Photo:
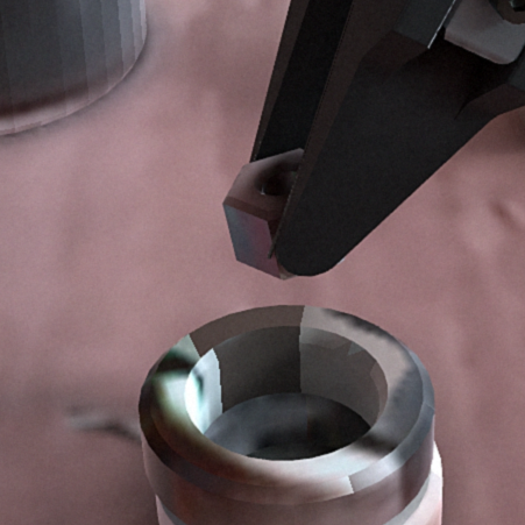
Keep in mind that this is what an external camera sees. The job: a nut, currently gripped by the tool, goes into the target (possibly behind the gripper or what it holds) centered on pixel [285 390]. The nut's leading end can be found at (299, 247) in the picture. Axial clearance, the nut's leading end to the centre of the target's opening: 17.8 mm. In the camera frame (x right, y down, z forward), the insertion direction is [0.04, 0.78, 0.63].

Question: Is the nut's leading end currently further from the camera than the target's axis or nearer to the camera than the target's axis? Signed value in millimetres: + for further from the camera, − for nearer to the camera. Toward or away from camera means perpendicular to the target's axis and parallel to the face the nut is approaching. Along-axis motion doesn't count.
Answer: 7
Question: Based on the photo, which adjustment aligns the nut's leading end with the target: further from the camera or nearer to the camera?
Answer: Nearer
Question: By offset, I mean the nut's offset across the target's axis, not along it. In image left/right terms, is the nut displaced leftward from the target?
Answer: No
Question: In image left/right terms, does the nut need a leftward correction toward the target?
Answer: Yes
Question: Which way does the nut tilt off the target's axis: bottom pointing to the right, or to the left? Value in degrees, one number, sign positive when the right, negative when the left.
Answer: 9
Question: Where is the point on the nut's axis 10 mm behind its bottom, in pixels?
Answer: (284, 178)
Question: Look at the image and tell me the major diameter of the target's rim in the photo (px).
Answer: 198
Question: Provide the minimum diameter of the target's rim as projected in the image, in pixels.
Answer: 132
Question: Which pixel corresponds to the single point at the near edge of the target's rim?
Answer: (287, 460)
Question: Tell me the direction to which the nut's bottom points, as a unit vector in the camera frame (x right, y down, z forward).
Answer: [0.20, 0.81, 0.56]
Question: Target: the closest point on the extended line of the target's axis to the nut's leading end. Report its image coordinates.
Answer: (281, 280)
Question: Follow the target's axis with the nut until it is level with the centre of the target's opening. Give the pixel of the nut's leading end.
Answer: (302, 356)
